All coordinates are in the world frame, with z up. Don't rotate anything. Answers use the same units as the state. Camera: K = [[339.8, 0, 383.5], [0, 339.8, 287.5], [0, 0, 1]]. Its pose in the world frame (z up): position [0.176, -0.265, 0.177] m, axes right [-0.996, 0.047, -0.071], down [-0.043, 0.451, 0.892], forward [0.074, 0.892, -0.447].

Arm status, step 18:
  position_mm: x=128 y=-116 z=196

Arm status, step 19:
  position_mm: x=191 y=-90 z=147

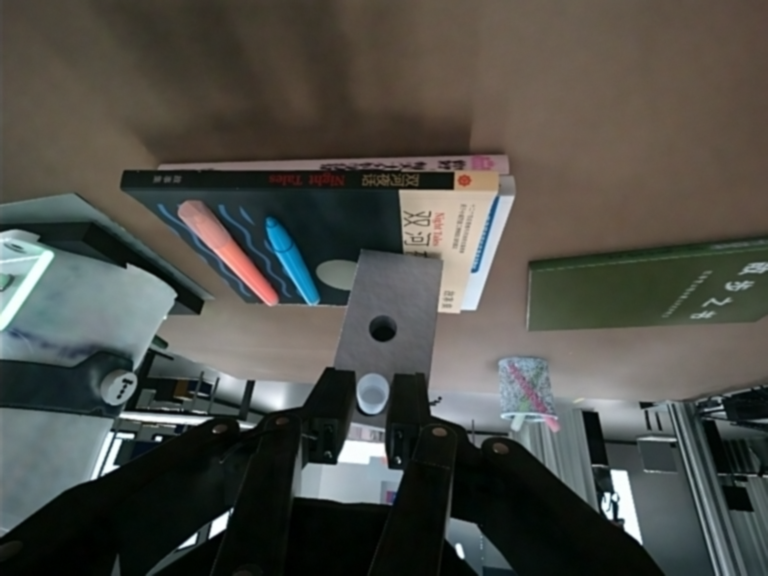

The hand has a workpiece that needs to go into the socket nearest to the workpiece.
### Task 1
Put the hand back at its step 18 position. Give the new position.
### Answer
x=128 y=-116 z=196
